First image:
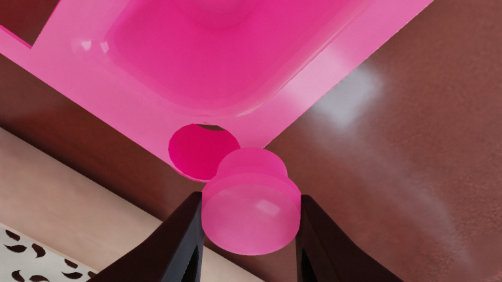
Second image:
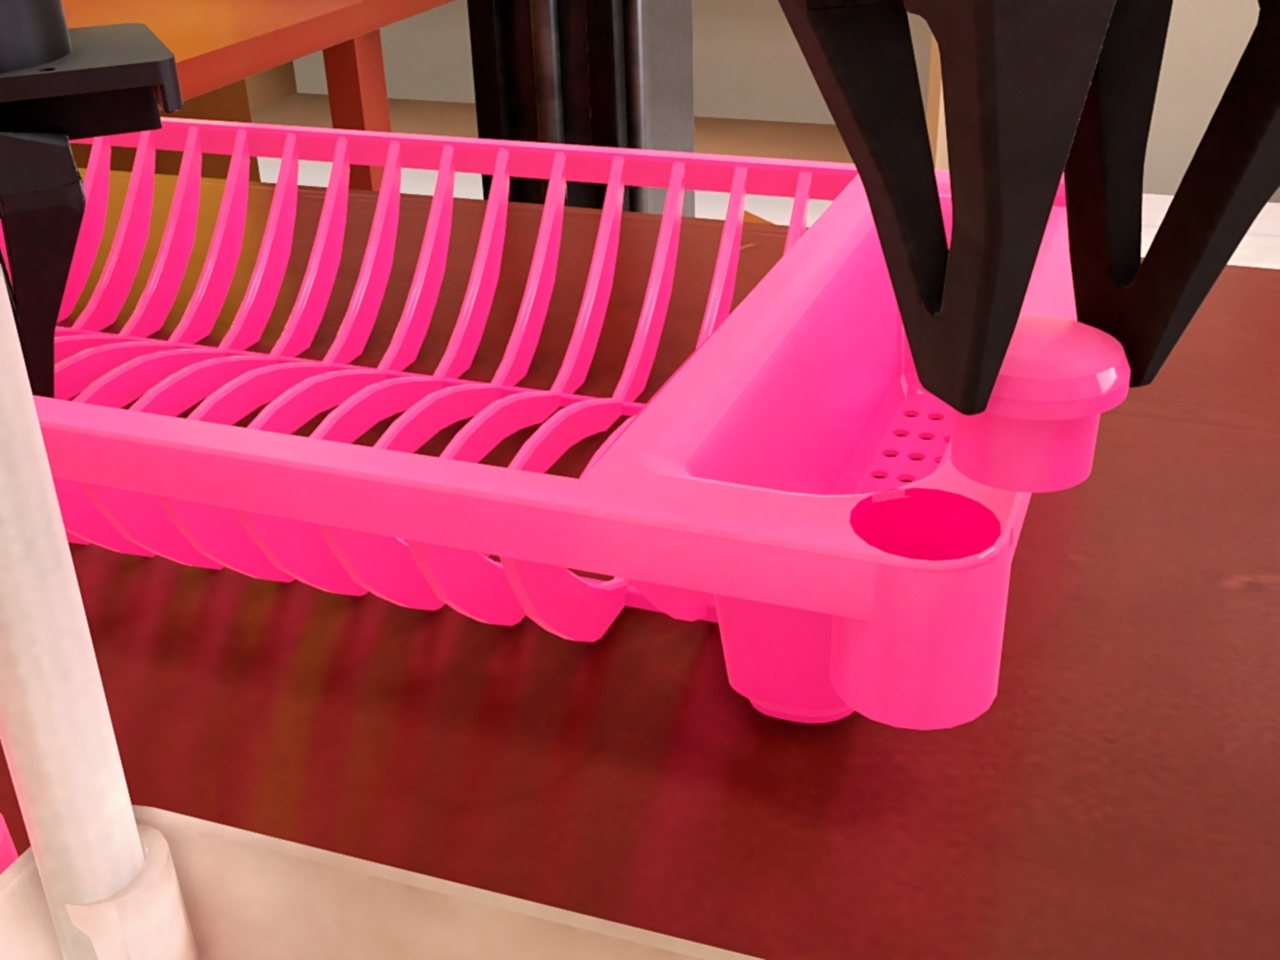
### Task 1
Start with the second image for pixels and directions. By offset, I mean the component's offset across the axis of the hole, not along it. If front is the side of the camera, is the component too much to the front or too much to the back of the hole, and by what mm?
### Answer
Too much to the back, 7.3 mm.
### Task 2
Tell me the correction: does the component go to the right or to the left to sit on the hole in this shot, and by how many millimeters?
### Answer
To the left, 14.1 millimeters
